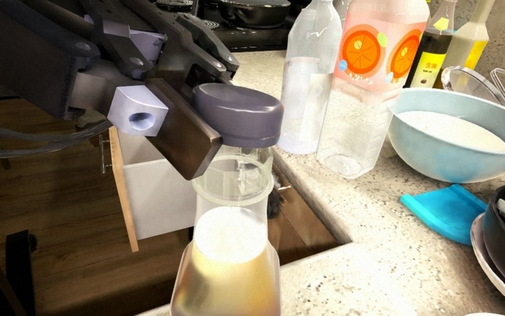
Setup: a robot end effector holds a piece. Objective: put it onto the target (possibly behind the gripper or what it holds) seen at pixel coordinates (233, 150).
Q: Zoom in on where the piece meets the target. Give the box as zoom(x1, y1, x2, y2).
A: zoom(170, 60, 310, 200)
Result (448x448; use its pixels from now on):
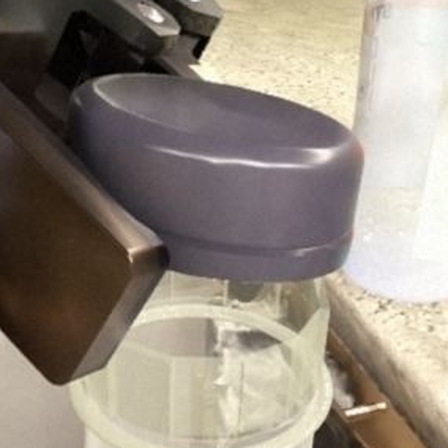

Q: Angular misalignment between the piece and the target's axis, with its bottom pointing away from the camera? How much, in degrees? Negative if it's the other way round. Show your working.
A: If it were straight, the piece would be seen about 61° from end-on
It's seen about 71° from end-on
Its upper end leans 71 - 61 = 10° further from the camera, so its bottom points nearer to the camera
So: -10

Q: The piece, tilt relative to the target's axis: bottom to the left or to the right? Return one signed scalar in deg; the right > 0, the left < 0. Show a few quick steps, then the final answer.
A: Bottom at (202, 223)
10 mm back along its center line: (214, 152)
If it were straight, that would be at (205, 156)
The difference has a component of 9.8 px to the right
At about 7.62 px/mm, that's 9.8 / 7.62 = 1.3 mm
Its upper end leans asin(1.3 / 10) = 7° that way, so its bottom points to the left
So: -7

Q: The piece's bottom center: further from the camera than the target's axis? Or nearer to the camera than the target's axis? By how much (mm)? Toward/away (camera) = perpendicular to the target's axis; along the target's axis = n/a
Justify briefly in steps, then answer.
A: Bottom at (202, 223), target at (203, 289)
Gap along the axis ≈ 8.1 mm
Pushed straight on, it lands at (200, 274)
Its miss has a component of 14.9 px further from the camera
Scale that way ≈ 3.86 px/mm
Offset = 14.9 / 3.86 = 3.9 mm
So: further, 3.9 mm
